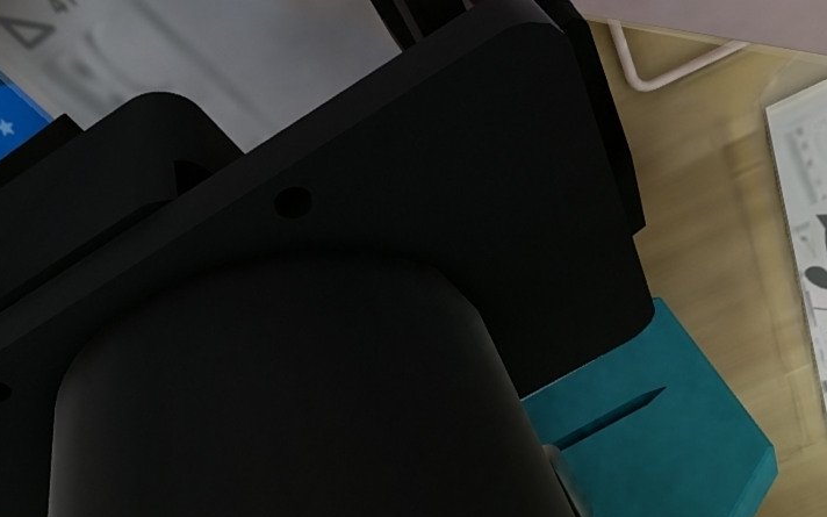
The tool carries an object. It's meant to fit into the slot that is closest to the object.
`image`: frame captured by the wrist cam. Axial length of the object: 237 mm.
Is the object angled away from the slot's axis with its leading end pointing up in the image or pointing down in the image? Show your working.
Leading end at (511, 407)
50 mm back along its center line: (454, 340)
If it were straight, that would be at (461, 354)
The difference has a component of 16.4 px up in the image
At about 2.5 px/mm, that's 16.4 / 2.5 = 6.6 mm
Its tail end leans asin(6.6 / 50) = 8° that way, so its leading end points down in the image
So: down
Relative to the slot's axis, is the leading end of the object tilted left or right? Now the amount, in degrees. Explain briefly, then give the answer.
Leading end at (511, 407)
50 mm back along its center line: (454, 340)
If it were straight, that would be at (461, 354)
The difference has a component of 7.0 px left
At about 2.67 px/mm, that's 7.0 / 2.67 = 2.6 mm
Its tail end leans asin(2.6 / 50) = 3° that way, so its leading end points right
So: right, 3°
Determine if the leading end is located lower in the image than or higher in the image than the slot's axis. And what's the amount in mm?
higher, 17.4 mm
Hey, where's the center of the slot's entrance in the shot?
(566, 441)
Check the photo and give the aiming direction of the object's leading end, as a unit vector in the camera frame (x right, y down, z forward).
[0.50, 0.60, 0.63]
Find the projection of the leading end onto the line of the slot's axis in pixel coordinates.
(565, 440)
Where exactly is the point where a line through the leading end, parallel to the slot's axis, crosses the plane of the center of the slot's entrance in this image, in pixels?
(512, 408)
